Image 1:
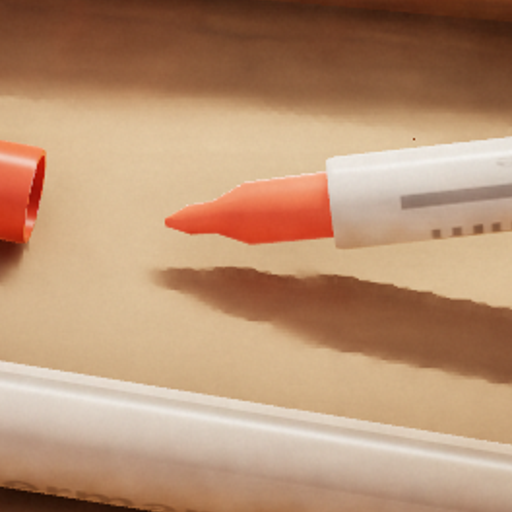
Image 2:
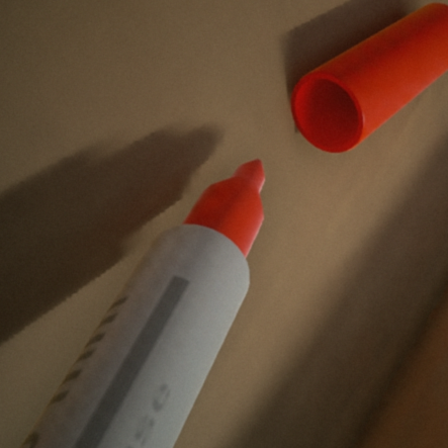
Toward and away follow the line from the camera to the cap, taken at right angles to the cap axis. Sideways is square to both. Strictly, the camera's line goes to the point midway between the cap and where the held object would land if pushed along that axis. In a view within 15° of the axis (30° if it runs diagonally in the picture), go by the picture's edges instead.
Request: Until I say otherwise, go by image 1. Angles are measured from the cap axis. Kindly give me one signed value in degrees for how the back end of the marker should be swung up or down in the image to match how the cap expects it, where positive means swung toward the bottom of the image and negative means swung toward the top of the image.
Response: +17°
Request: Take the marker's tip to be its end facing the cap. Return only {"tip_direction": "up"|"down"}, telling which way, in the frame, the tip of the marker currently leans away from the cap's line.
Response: {"tip_direction": "down"}
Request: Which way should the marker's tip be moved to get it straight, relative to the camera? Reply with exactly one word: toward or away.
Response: toward
